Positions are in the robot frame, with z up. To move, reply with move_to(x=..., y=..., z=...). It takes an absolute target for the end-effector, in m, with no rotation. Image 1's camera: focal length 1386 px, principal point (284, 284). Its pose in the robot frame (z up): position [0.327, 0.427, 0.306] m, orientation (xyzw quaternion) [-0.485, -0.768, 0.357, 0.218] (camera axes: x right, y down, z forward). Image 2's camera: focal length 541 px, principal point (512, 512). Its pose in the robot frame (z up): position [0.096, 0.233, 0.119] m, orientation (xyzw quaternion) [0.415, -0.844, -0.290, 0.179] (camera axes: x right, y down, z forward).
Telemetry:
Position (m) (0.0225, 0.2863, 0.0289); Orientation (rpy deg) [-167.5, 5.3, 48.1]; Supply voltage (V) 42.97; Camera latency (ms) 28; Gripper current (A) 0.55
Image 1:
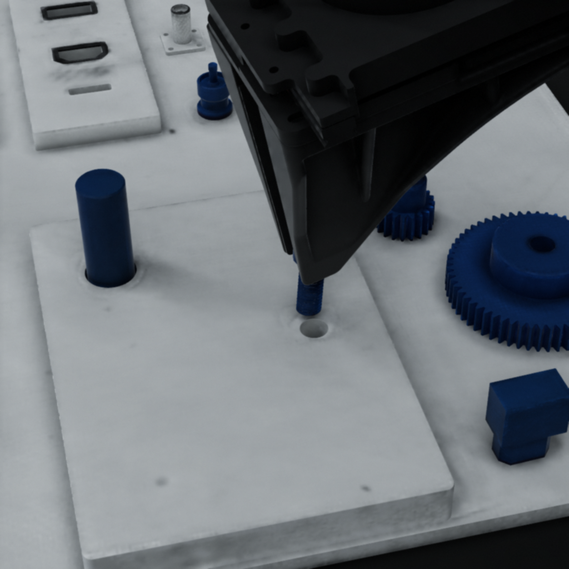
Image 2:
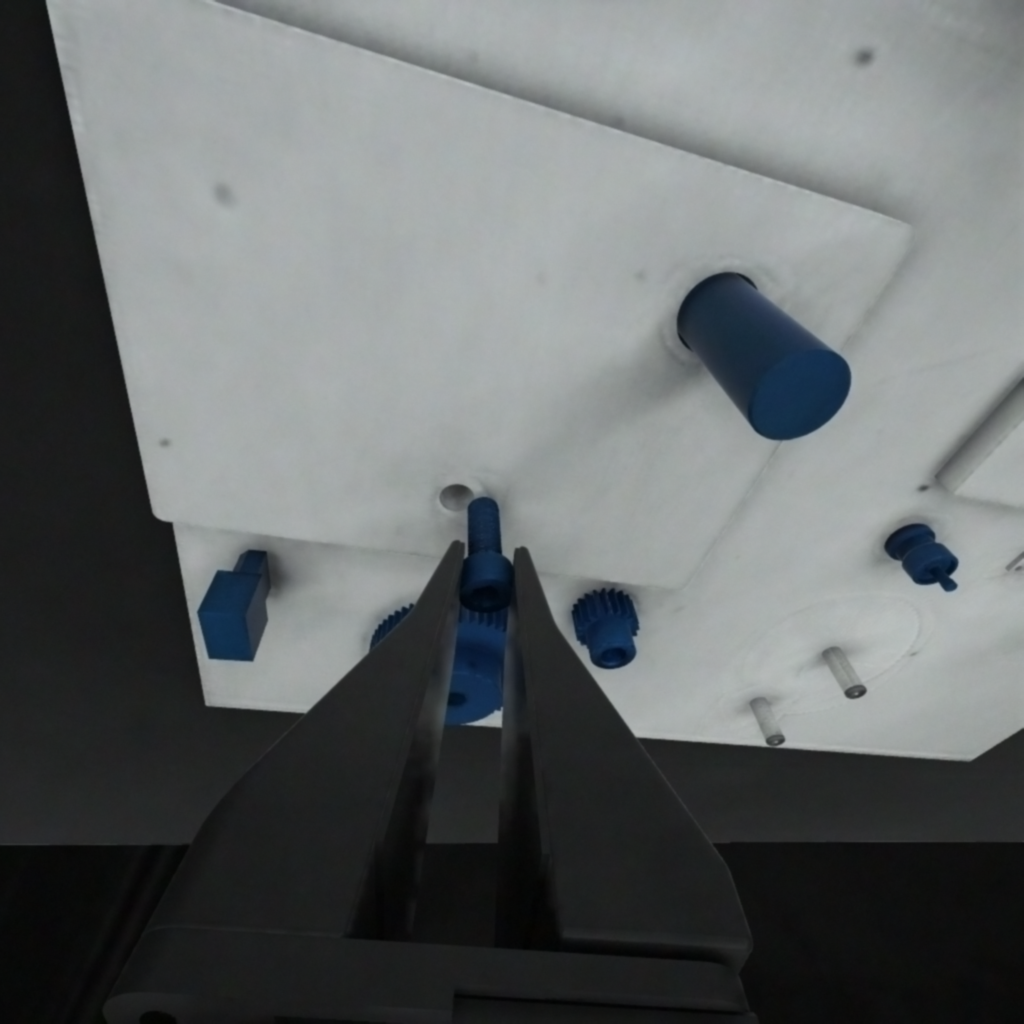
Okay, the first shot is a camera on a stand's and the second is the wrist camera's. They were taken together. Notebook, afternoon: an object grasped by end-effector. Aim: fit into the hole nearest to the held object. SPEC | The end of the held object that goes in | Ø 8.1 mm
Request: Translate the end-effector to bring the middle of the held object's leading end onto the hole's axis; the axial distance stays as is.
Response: move_to(x=0.0278, y=0.2907, z=0.0289)

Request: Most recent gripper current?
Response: 0.55 A
